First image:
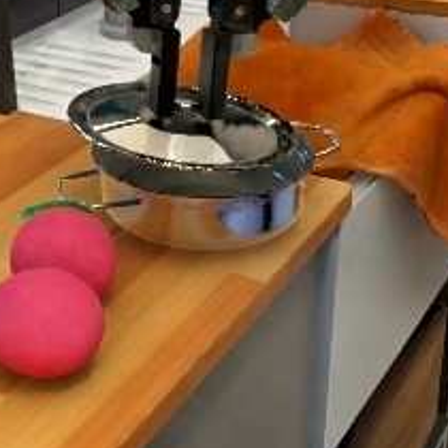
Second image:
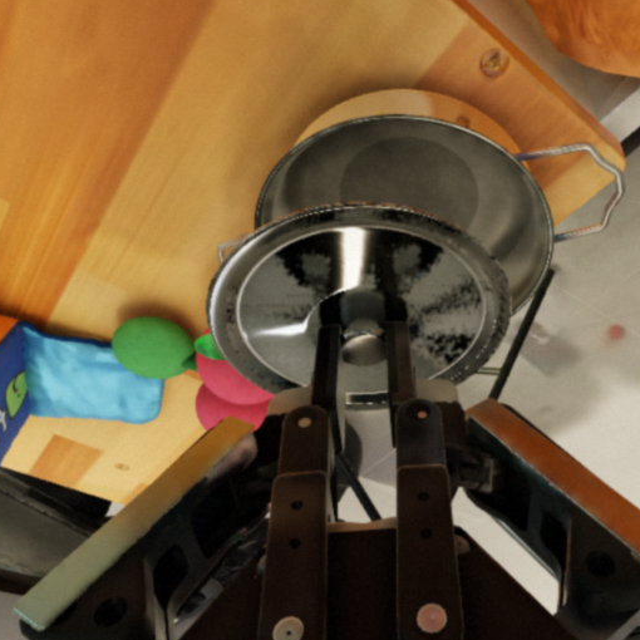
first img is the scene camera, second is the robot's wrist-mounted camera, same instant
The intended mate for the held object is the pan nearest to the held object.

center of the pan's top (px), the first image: [201, 148]
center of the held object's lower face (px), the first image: [179, 126]
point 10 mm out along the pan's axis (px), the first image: [201, 128]
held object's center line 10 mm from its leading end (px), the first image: [183, 105]
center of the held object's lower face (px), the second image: [363, 320]
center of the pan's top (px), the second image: [404, 252]
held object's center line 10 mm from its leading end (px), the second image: [364, 342]
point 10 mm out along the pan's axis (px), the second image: [402, 272]
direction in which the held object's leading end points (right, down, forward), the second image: [-0.09, -0.73, 0.68]
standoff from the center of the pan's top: 17.9 mm
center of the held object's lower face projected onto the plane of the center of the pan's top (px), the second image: [368, 282]
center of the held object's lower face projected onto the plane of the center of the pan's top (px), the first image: [179, 164]
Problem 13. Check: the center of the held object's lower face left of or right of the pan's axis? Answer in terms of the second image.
left
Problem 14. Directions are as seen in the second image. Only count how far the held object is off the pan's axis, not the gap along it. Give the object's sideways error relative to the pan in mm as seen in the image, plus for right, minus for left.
-10.8 mm
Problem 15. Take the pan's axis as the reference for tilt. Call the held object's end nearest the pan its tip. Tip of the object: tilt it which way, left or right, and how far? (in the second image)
7.2° to the right
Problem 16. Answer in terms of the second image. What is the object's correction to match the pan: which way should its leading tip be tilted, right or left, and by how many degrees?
Right, 7.2 degrees
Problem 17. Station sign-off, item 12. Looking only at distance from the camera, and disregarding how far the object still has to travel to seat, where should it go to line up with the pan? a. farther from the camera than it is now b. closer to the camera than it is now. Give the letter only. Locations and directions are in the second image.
b
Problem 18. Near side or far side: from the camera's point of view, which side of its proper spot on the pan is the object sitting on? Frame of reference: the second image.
Far side
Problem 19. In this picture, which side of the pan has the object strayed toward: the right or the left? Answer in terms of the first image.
It has strayed toward the left.
